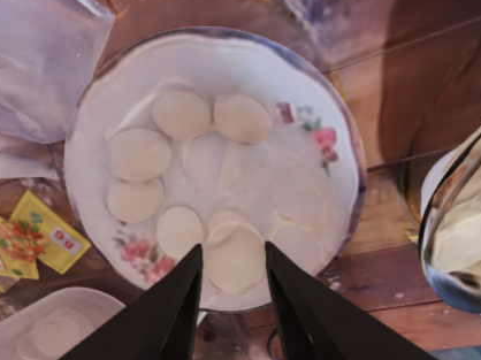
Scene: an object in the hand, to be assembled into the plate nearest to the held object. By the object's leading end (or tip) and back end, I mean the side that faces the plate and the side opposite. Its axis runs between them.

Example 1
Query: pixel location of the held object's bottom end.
(234, 258)
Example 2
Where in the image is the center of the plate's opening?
(210, 216)
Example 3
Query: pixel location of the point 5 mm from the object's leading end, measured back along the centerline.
(233, 264)
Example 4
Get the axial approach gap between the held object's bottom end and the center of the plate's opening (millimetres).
29.0 mm
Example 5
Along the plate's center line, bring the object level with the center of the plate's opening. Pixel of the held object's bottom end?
(235, 233)
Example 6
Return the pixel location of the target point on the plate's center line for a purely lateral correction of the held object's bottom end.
(202, 236)
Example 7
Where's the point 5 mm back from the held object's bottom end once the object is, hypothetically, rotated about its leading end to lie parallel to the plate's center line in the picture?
(233, 263)
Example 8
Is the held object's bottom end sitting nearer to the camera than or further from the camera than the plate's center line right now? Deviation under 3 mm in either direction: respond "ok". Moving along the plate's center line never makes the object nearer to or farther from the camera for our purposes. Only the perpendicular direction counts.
further
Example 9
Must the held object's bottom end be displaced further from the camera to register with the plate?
no
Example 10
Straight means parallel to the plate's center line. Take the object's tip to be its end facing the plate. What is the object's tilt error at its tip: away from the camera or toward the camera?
The tip is off by 7° toward the camera.
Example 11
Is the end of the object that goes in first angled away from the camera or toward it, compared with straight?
toward
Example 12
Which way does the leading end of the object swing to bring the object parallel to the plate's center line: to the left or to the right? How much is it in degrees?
right, 2°
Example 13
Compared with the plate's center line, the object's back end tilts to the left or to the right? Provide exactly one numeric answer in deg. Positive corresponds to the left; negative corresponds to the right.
-2
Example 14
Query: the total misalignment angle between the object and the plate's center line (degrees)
8°
